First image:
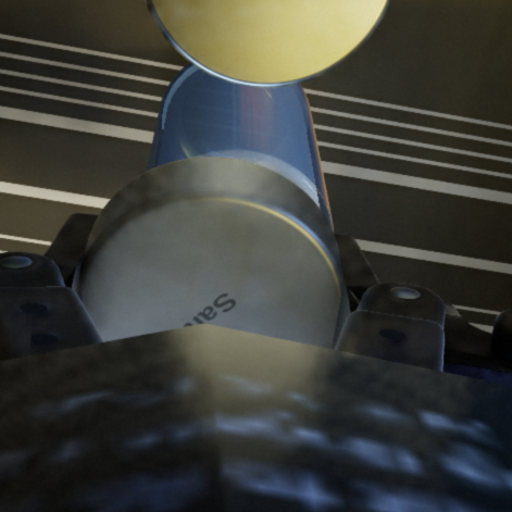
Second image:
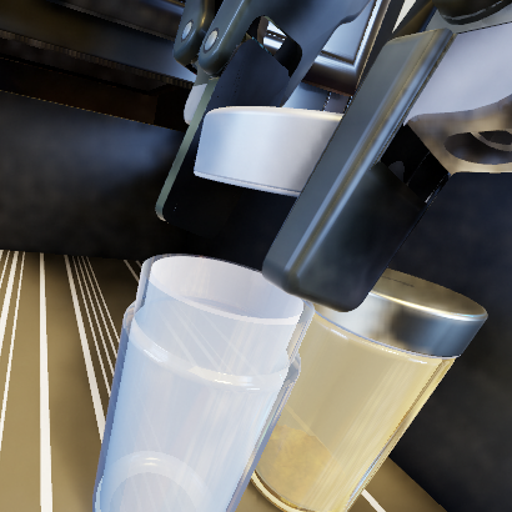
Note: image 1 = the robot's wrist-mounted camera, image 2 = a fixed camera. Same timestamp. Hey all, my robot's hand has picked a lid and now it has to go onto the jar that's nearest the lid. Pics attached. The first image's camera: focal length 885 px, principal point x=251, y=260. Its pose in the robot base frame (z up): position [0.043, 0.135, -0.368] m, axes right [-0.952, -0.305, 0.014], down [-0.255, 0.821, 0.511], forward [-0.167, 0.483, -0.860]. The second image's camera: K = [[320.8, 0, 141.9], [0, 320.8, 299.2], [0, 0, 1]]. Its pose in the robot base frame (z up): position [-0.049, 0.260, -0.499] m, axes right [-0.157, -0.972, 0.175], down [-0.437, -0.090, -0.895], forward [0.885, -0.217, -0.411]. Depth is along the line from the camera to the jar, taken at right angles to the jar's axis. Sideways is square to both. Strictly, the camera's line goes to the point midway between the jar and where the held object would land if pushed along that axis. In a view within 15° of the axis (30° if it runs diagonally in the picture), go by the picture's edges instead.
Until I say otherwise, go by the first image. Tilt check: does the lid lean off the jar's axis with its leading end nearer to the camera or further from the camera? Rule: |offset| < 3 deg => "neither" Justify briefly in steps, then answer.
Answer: If it were straight, the lid would be seen about 31° from end-on
It's seen about 33° from end-on
Its tail end leans 33 - 31 = 2° further from the camera, so its leading end points nearer to the camera
Answer: neither
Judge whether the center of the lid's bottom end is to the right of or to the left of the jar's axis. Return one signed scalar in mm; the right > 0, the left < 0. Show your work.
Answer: Leading end at x=213, y=270, jar at x=234, y=247
Gap along the axis ≈ 32.8 mm
Pushed straight on, it lands at x=216, y=187
Its miss has a component of 19.0 px to the left
Scale that way ≈ 4.74 px/mm
Offset = 19.0 / 4.74 = 4.0 mm
Answer: -4.0
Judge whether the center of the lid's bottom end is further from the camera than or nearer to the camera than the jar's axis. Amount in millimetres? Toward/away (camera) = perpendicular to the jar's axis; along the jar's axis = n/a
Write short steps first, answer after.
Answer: The first image: leading end at x=213, y=270, jar at x=234, y=247
The second image: leading end at x=287, y=190, jar at x=212, y=324
Let g be the gap along the axis, d the offset away from the first image's camera, and s the offset to the right in the first image
s ≈ -4.0 mm
In the first image it looks 4.1 mm out along the axis: 0.5 g + 0.87 d + 0.02 s = 4.1
In the second image it looks 35.1 mm out along the axis: 0.9 g - 0.3 d - 0.31 s = 35.1
Solving: g = 32.9 mm, d = -14.1 mm
Answer: Nearer, 14.1 mm
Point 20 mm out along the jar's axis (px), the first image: x=234, y=297
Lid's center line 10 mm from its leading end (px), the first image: x=211, y=302
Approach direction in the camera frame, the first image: [-0.01, -0.51, 0.86]
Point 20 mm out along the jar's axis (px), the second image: x=236, y=245
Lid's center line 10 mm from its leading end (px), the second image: x=302, y=142
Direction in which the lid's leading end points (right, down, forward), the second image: [-0.15, 0.90, 0.42]
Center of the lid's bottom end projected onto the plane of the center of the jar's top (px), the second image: x=244, y=313
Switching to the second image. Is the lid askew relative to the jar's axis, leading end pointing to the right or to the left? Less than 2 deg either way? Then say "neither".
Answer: neither
